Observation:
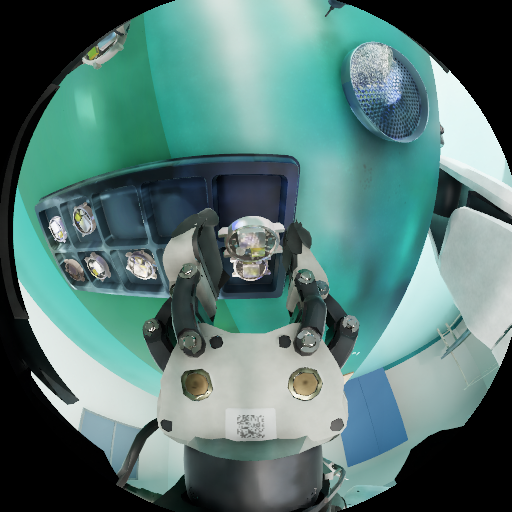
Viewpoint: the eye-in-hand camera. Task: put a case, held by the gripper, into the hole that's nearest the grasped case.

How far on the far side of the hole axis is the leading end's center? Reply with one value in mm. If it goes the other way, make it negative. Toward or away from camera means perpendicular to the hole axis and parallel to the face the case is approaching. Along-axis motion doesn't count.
4.9
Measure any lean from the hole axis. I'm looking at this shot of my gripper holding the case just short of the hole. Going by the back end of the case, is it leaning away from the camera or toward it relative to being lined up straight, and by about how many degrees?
Away from the camera, 15°
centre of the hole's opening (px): [249, 210]
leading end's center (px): [251, 235]
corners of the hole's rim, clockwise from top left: [211, 175], [287, 175], [281, 241], [216, 242]
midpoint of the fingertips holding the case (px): [252, 231]
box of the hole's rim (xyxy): [211, 175, 287, 242]
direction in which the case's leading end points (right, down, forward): [-0.07, -0.76, 0.65]
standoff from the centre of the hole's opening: 36.9 mm
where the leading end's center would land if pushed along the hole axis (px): [249, 215]
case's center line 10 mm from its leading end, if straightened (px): [252, 242]
